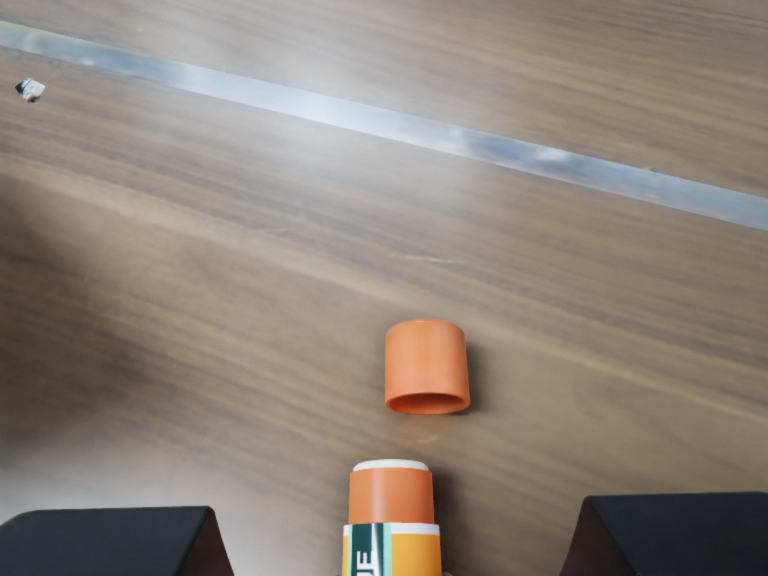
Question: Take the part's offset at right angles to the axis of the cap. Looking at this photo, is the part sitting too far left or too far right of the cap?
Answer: It's sitting too far left.
